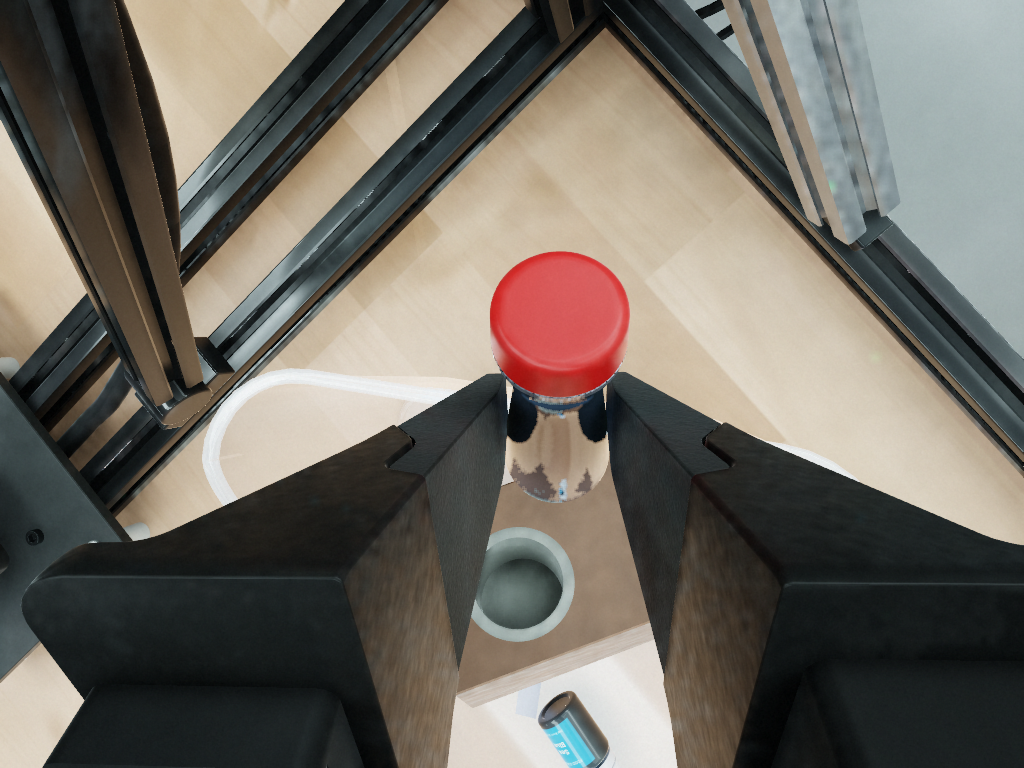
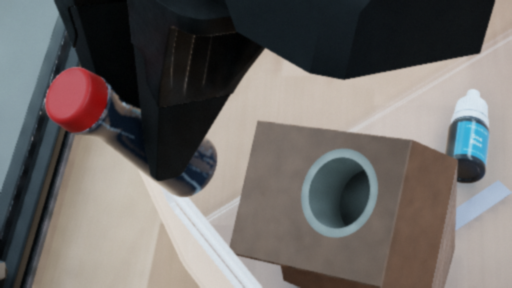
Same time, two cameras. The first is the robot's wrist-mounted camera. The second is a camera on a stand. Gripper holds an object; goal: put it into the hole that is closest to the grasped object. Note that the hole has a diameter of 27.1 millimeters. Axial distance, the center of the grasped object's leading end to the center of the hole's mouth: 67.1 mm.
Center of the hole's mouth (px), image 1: (517, 581)
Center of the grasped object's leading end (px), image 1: (556, 452)
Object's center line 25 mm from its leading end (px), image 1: (557, 411)
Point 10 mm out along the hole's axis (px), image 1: (515, 572)
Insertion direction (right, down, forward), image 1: [0.08, 0.53, 0.85]
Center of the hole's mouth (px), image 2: (338, 192)
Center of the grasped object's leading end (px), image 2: (190, 166)
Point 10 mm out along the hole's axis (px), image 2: (324, 187)
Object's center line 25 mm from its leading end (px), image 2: (145, 139)
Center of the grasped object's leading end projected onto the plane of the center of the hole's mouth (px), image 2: (302, 200)
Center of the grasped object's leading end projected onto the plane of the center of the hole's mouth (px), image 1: (560, 548)

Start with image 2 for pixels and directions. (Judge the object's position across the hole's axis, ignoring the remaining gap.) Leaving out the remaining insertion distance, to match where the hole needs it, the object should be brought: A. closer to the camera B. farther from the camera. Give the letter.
A

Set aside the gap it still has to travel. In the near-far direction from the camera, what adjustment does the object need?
Move it nearer the camera.

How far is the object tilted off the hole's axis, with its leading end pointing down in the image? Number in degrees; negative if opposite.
9

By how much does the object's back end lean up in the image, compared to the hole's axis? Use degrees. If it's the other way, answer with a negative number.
9

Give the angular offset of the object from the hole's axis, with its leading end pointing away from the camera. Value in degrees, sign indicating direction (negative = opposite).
1

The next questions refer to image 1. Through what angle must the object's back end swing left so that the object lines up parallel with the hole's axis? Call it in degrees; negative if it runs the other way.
0
